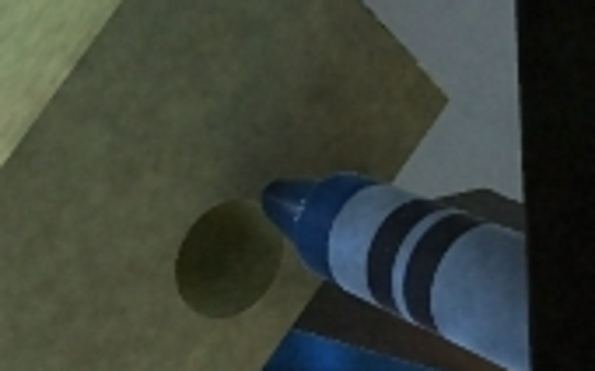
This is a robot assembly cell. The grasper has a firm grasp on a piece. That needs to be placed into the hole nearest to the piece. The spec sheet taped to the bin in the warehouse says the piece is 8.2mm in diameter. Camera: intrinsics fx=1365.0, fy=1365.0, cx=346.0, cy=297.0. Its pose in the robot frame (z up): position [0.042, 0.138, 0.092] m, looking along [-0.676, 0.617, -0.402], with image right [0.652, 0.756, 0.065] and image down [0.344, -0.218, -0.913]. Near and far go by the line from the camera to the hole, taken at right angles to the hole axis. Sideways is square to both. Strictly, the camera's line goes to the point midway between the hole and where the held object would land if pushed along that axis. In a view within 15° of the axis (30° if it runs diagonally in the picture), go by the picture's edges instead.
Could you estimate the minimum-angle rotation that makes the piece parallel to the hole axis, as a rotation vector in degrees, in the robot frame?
[0, 4, 0]
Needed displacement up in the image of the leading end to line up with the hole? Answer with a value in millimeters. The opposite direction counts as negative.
-6
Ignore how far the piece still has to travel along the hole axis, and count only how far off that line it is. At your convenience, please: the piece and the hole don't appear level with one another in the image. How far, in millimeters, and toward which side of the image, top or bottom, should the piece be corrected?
Toward the bottom, 6 mm
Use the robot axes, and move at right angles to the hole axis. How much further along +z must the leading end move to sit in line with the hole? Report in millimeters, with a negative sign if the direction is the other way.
-5
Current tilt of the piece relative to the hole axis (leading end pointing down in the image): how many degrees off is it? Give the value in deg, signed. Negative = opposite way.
3
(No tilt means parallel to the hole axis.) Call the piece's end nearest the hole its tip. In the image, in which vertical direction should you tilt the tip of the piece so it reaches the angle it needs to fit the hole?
Up
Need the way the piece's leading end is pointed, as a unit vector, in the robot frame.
[-1.00, 0.06, -0.06]
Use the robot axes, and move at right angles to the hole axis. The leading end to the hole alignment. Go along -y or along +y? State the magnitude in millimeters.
-y, 3 mm
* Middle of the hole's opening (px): (230, 259)
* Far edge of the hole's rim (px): (272, 282)
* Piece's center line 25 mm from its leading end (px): (491, 290)
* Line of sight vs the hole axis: 39°
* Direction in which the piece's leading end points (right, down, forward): [-0.61, -0.30, 0.74]
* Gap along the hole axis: 2 mm
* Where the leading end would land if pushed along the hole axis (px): (260, 190)
